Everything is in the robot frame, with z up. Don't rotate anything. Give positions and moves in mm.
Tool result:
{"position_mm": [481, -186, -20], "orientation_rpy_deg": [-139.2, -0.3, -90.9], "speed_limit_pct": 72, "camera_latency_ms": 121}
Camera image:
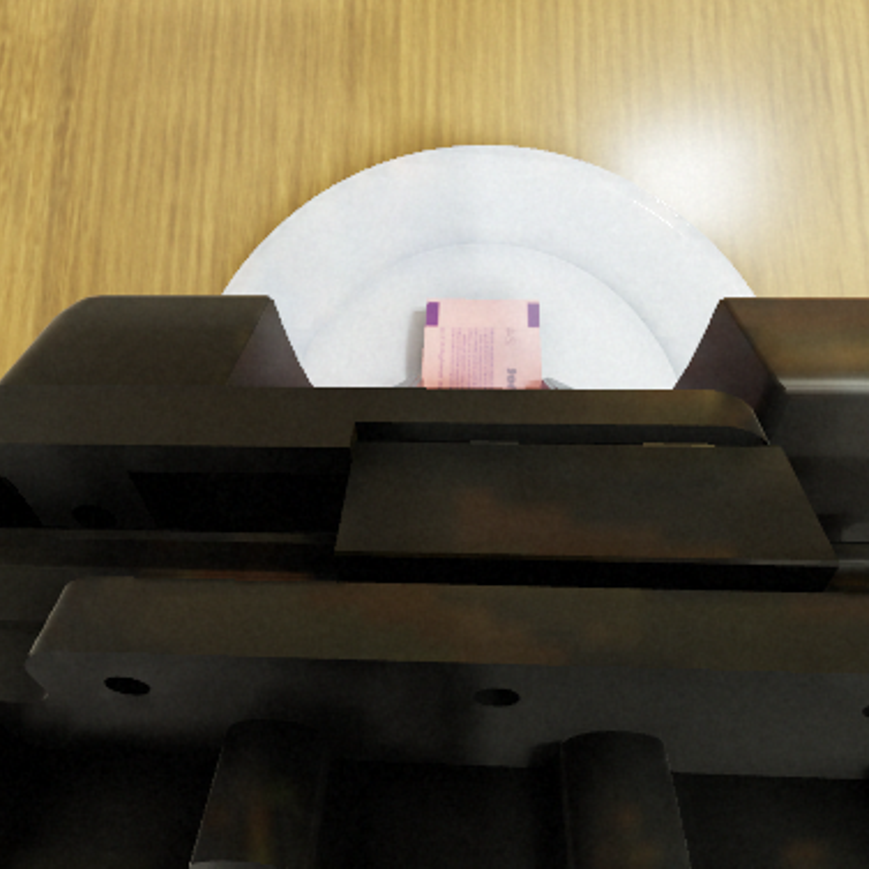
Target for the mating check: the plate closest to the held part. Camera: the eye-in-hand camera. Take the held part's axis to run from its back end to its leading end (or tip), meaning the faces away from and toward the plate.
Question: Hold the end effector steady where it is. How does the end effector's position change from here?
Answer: [0, 0, 0]
